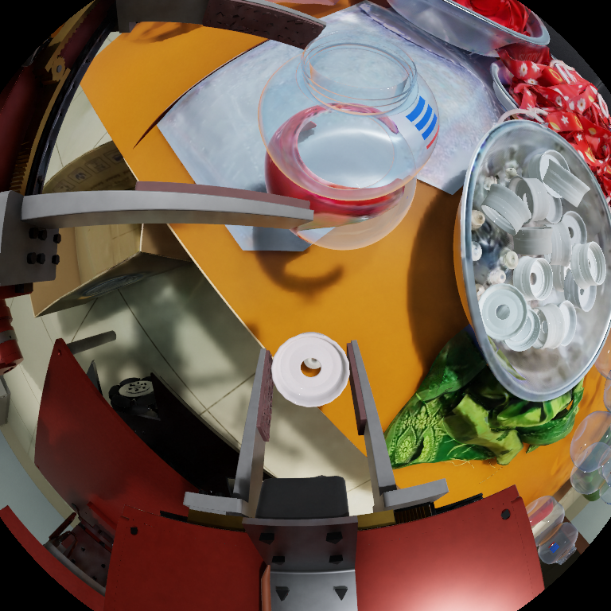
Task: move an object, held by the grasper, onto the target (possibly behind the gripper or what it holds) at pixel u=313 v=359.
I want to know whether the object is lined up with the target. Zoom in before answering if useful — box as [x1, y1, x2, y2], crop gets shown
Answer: [280, 330, 380, 430]
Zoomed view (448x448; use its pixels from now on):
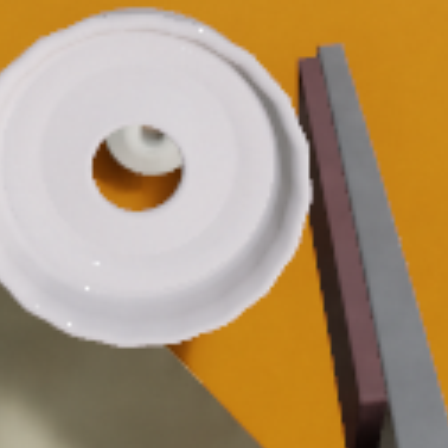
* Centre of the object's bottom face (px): (139, 142)
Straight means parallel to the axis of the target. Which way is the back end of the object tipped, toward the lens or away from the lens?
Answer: Toward the lens
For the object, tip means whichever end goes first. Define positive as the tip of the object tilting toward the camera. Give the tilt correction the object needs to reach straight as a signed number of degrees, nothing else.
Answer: 3.3
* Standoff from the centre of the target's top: 26.7 mm
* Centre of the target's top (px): (151, 131)
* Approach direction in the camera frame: [0.05, -0.11, 0.99]
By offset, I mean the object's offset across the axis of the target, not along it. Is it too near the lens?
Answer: Yes
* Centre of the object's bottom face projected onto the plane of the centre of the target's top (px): (144, 92)
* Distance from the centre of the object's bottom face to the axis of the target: 7.3 mm
